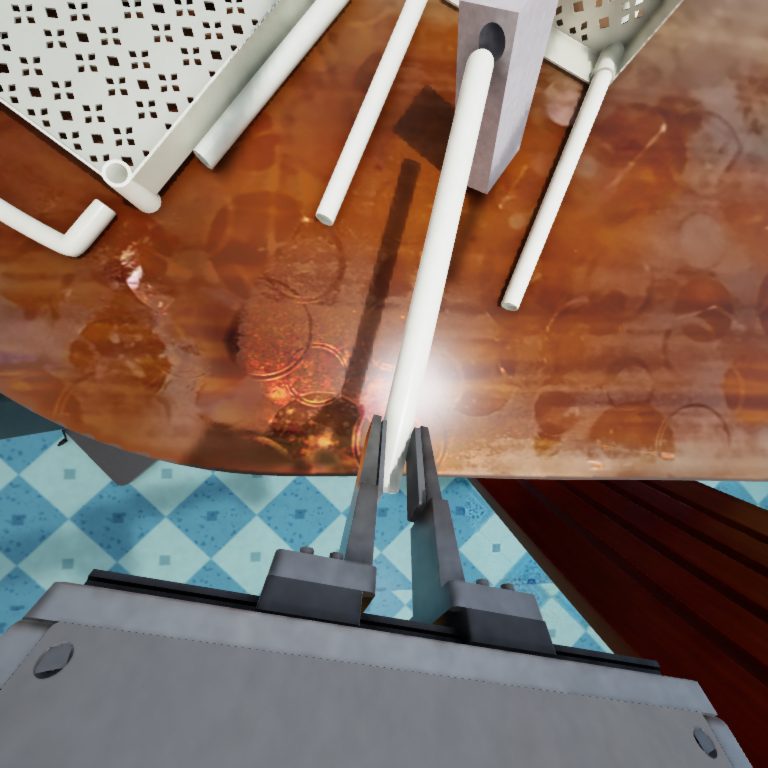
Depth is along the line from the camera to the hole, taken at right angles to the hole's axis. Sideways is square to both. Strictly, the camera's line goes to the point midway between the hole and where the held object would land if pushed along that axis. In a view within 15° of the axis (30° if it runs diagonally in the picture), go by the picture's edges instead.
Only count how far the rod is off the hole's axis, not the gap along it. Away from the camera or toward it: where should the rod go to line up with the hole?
Toward it
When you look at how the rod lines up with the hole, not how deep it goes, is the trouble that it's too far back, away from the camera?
Yes
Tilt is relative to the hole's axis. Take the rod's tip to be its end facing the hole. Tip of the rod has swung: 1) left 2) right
1
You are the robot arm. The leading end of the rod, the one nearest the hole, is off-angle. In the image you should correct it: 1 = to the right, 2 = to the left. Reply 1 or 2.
1
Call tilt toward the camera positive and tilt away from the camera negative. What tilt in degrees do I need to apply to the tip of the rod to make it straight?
+11°
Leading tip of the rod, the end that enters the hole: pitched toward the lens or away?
Away
